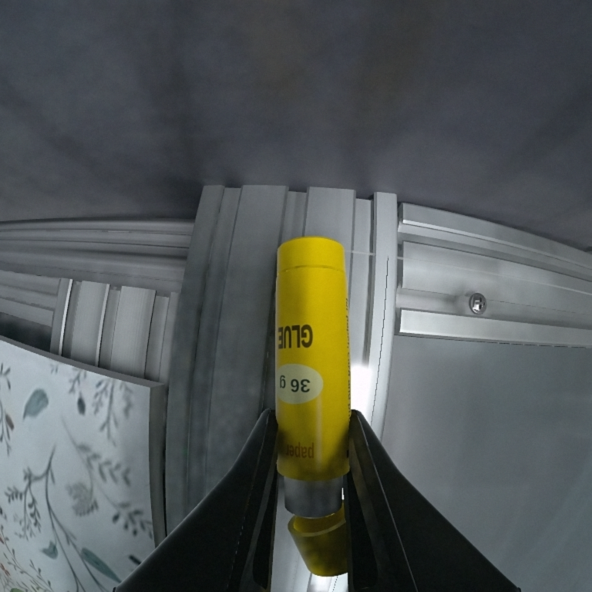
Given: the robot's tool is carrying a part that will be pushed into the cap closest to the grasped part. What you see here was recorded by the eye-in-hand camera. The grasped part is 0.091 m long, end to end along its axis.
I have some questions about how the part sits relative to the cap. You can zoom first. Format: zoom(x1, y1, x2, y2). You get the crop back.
zoom(100, 262, 430, 592)
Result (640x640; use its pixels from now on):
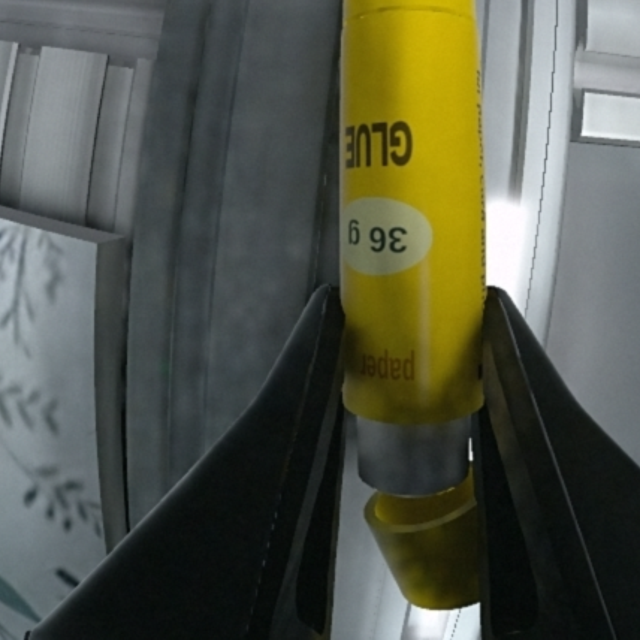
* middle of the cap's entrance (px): (427, 493)
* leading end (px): (413, 475)
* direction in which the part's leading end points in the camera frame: [0.01, 0.97, -0.24]
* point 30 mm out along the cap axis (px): (373, 362)
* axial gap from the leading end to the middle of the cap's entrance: 7.9 mm
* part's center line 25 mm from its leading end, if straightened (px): (365, 356)
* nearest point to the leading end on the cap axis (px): (414, 461)
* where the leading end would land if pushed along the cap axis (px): (427, 507)
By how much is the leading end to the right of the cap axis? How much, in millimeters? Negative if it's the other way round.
-1.0
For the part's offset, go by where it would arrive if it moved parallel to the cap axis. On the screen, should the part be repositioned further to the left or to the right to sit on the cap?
It should be repositioned further to the right.
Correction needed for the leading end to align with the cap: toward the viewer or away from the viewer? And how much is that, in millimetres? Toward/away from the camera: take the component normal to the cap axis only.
5.3 mm away
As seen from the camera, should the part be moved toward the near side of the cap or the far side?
far
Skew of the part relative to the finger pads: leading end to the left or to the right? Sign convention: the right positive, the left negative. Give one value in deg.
1
